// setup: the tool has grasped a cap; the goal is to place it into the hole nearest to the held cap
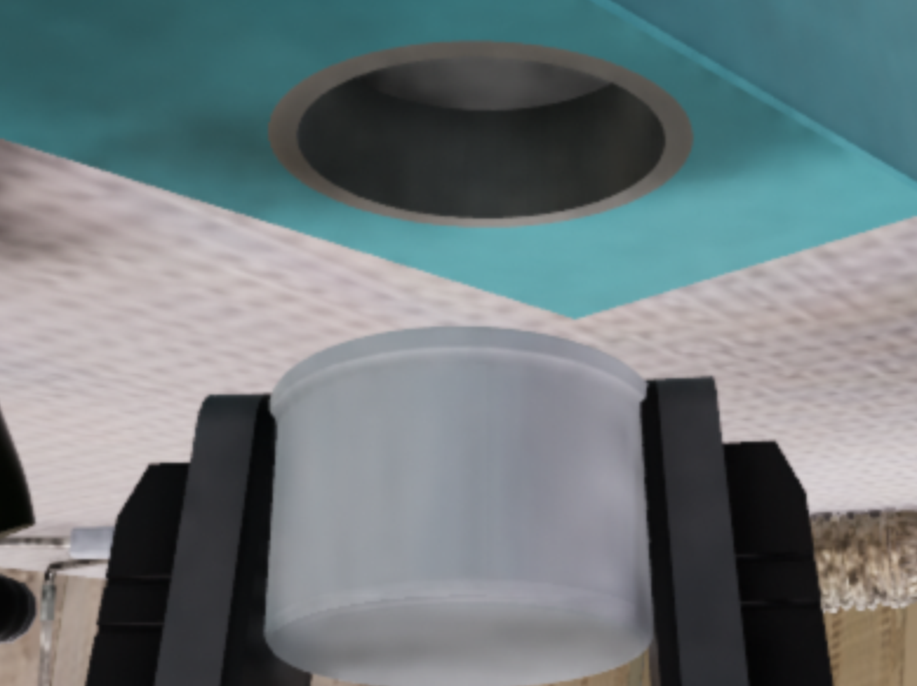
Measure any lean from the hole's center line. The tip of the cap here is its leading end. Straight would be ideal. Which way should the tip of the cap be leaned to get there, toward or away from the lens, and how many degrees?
Toward the lens, 10°
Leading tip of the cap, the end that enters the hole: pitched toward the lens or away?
Away
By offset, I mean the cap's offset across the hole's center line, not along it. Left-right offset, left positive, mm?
1.6 mm
